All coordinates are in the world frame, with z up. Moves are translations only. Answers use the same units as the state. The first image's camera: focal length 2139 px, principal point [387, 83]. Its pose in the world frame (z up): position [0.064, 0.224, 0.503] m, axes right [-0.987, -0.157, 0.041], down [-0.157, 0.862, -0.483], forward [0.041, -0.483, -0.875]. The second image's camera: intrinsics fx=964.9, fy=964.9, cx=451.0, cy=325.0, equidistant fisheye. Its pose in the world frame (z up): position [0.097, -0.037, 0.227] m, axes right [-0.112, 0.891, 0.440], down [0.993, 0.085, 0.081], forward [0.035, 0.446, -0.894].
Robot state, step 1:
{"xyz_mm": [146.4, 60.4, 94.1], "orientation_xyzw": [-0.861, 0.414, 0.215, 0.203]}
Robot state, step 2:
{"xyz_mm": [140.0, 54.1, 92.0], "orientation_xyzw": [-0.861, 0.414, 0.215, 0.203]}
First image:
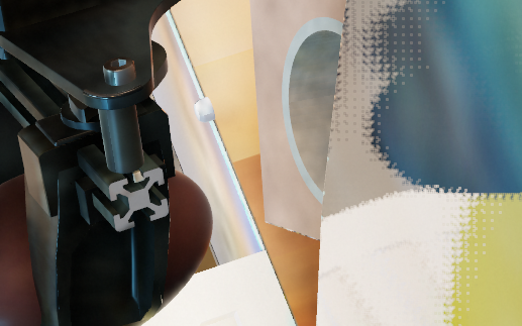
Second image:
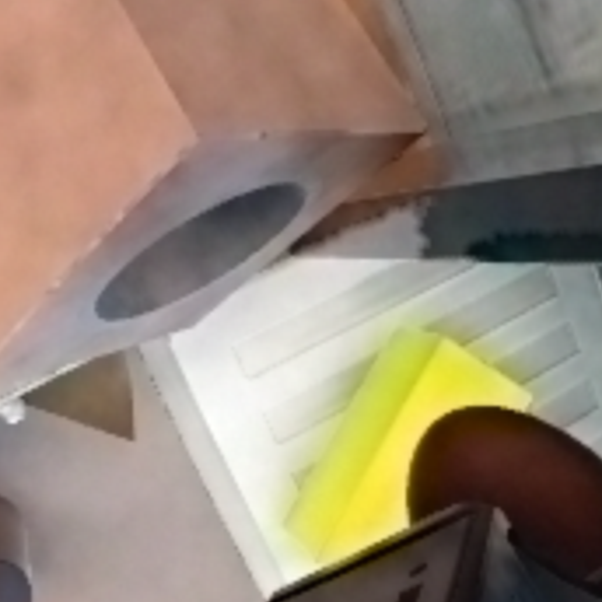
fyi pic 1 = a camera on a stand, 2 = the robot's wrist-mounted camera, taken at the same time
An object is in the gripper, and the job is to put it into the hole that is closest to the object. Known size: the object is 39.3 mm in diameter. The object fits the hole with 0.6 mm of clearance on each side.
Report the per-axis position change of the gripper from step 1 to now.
[-6.4, -6.3, -2.1]
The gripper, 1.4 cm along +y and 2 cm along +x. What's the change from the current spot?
[20.0, 14.0, 0.0]
